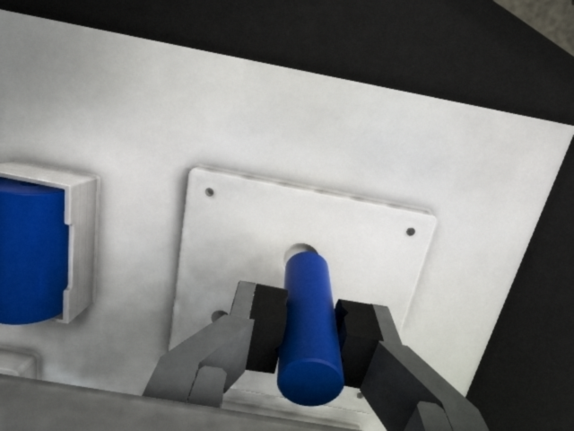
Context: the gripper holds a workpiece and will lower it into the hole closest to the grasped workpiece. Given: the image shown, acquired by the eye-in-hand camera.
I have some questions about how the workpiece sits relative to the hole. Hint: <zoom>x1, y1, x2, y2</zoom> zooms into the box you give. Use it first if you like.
<zoom>150, 141, 440, 431</zoom>
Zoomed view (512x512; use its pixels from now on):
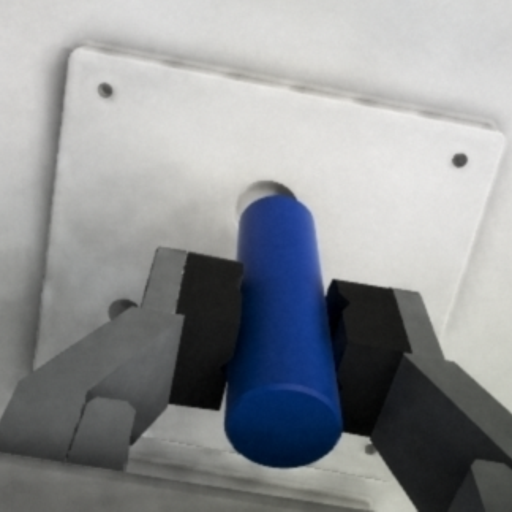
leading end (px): (276, 227)
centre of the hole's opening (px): (266, 212)
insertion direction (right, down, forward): [0.04, -0.27, 0.96]
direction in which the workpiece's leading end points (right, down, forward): [0.03, -0.41, 0.91]
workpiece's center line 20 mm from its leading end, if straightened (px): (278, 275)
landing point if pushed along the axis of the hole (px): (274, 178)
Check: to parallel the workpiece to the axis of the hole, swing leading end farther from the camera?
yes
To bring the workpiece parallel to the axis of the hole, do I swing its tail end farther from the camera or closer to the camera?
closer
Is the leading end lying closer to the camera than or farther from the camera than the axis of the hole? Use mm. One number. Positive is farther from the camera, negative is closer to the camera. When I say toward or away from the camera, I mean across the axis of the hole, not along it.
-9.2
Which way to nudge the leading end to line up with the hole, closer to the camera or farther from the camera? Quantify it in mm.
9.2 mm farther
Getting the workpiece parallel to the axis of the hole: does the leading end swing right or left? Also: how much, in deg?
0.3° left
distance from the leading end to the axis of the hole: 9.5 mm
